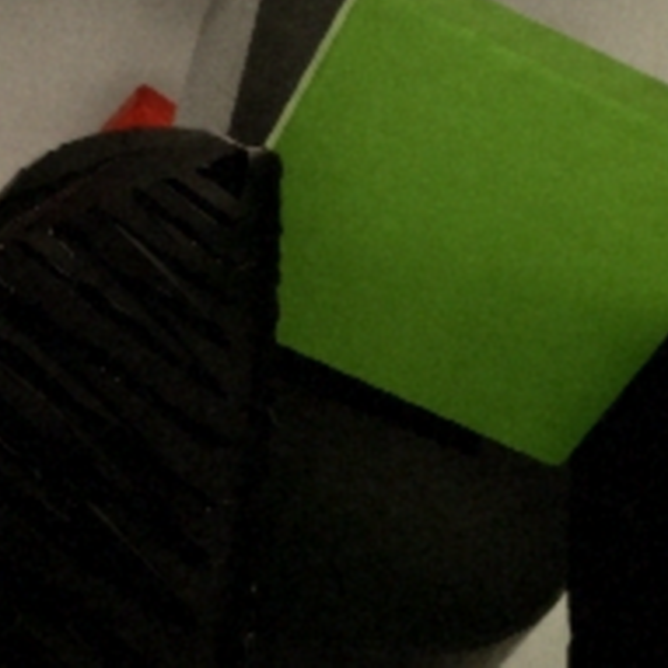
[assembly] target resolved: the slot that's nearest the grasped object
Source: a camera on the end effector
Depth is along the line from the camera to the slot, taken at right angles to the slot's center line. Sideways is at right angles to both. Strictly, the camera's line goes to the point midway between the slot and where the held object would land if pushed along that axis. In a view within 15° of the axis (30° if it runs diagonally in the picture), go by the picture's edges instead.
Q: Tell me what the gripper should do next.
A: Tilt the grasped object's tail end 5 degrees to the far side, pivoting on its leading end. Roll it 5 degrees counterclockwise, as seen from its tail end. Shift the grasped object 4 mm left and 5 mm to the far side. Then guide it straight in.

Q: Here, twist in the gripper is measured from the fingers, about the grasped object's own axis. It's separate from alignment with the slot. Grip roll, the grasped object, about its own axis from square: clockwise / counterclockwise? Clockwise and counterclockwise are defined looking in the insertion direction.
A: Clockwise
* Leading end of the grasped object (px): [379, 365]
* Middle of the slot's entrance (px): [302, 356]
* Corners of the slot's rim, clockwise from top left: [122, 250], [478, 399], [481, 460], [109, 309]
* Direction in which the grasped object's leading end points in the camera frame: [-0.41, 0.69, 0.60]
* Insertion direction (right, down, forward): [-0.45, 0.72, 0.53]

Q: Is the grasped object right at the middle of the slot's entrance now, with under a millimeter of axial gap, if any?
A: No
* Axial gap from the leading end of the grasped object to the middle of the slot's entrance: 7 mm
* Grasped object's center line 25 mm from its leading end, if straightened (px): [598, 58]
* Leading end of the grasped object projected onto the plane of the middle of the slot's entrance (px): [329, 436]
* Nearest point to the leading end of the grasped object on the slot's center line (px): [350, 285]
